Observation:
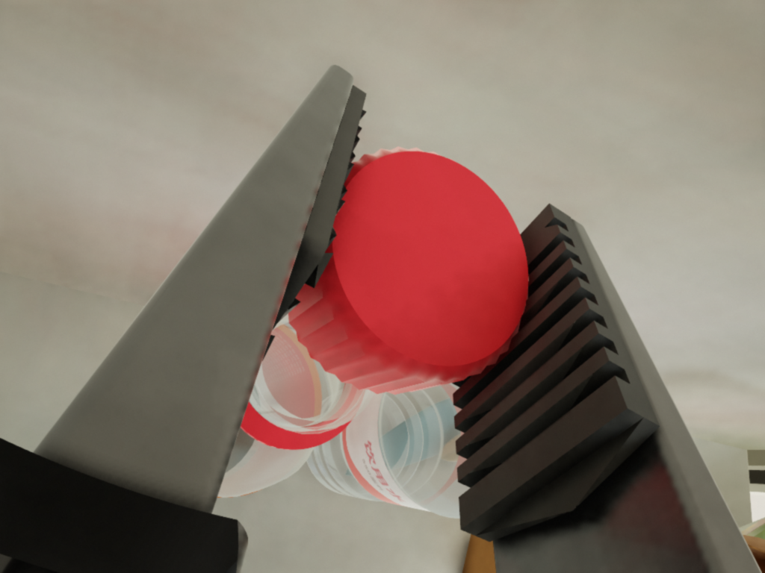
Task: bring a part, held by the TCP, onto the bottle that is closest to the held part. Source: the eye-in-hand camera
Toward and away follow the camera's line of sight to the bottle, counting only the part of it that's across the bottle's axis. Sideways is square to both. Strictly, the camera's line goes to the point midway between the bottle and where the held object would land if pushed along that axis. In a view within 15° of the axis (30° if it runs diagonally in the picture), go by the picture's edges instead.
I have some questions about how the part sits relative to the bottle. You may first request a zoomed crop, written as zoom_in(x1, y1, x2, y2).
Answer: zoom_in(120, 80, 540, 500)
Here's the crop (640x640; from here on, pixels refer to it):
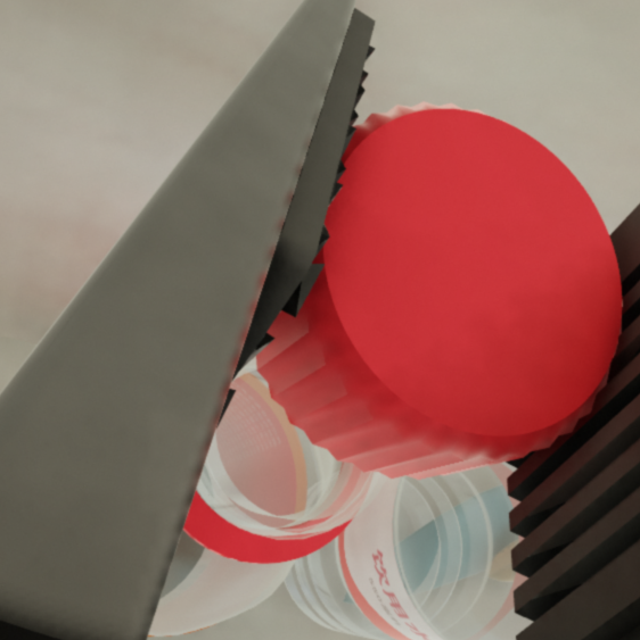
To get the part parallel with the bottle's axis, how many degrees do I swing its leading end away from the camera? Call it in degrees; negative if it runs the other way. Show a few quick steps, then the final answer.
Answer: If it were straight, the part would be seen about 30° from end-on
It's seen about 30° from end-on
Its rear end leans 30 - 30 = 0°
Answer: 0
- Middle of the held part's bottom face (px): (396, 319)
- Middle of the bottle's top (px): (304, 428)
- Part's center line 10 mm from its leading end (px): (446, 288)
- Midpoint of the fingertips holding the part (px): (456, 208)
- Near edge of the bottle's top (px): (213, 476)
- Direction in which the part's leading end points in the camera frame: [-0.43, 0.27, 0.86]
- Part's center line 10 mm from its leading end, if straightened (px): (446, 289)
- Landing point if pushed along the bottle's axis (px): (293, 380)
